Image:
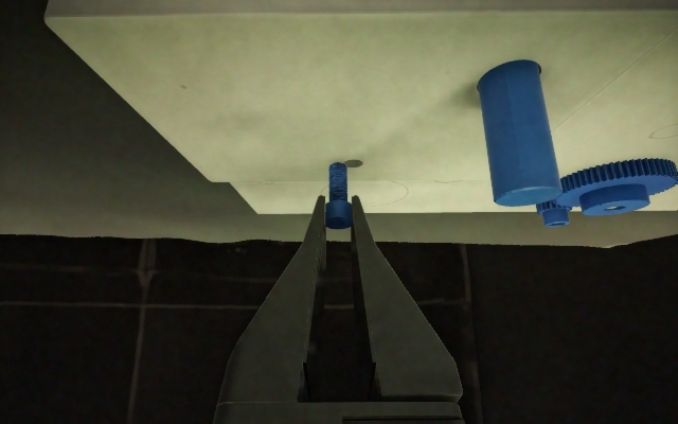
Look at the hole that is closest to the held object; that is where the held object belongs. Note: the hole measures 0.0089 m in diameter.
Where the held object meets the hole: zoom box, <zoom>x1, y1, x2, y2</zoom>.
<zoom>290, 130, 400, 240</zoom>
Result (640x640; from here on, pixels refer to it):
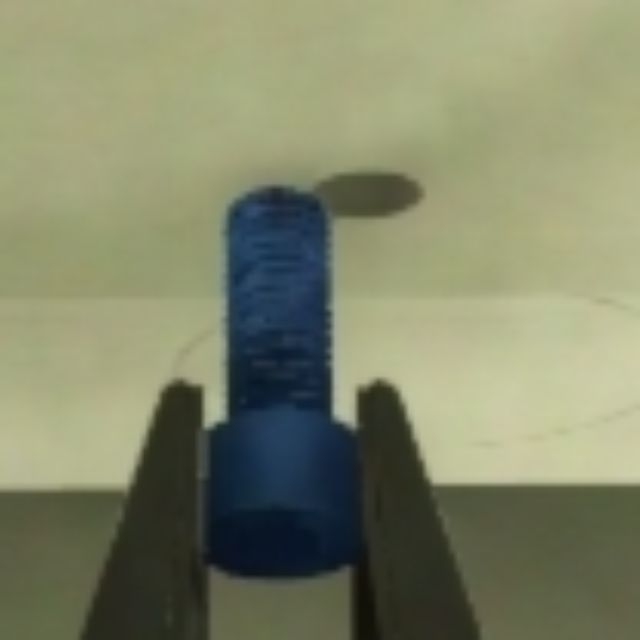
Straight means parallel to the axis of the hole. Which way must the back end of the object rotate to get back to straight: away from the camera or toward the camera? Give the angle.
Away from the camera, 11.6°
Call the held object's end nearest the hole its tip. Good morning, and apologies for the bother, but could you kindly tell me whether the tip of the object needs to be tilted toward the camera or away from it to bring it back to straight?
Toward
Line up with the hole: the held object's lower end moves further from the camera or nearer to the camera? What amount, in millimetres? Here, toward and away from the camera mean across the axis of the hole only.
Further, 1.2 mm
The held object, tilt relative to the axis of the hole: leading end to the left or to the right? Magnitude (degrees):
Left, 0.9 deg
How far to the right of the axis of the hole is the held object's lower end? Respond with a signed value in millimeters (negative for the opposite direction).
-7.1
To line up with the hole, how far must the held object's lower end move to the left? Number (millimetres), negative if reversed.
-7.1
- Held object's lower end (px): [277, 217]
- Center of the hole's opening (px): [366, 197]
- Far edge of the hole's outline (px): [365, 219]
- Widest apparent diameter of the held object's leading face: 106 px
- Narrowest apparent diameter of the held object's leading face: 61 px
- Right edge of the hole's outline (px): [422, 196]
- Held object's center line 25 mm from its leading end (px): [282, 503]
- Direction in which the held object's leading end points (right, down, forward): [-0.02, -0.89, 0.46]
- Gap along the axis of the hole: 2.2 mm
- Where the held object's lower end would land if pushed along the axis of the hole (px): [277, 192]
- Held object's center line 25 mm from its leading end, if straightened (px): [279, 527]
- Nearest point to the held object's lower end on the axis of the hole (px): [366, 222]
